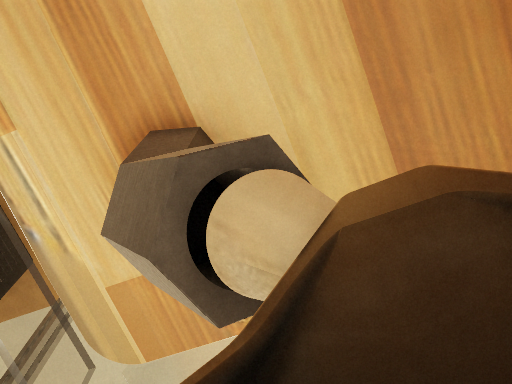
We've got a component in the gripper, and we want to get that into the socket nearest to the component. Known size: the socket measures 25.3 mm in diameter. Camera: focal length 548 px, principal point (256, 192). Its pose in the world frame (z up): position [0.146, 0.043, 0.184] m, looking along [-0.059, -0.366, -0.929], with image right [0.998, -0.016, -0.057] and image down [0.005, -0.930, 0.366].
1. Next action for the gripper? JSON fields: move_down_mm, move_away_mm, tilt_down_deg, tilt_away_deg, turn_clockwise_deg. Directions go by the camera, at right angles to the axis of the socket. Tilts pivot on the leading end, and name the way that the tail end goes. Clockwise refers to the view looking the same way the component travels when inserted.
{"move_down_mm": 0.0, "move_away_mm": -0.3, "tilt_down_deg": -5, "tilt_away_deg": 4, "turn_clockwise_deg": 0}

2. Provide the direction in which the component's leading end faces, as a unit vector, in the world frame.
[-0.39, -0.25, -0.89]

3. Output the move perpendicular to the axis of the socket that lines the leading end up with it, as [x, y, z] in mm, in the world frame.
[-0.3, 0.1, 0.1]

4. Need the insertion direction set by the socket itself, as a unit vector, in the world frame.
[-0.47, -0.31, -0.82]

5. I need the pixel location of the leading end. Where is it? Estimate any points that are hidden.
(268, 234)

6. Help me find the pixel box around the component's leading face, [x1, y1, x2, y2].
[205, 169, 326, 297]

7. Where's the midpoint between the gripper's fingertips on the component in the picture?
(430, 248)

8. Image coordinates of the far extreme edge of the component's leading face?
(325, 245)

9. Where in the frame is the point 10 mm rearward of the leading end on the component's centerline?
(288, 243)

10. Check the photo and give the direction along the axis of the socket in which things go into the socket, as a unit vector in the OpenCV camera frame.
[-0.42, -0.02, 0.91]

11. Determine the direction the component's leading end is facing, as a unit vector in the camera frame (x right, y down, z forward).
[-0.33, -0.09, 0.94]

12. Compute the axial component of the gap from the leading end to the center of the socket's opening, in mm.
10

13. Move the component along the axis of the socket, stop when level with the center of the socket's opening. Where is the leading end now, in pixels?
(247, 230)

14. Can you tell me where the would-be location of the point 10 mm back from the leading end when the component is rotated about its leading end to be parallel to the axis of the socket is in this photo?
(293, 239)
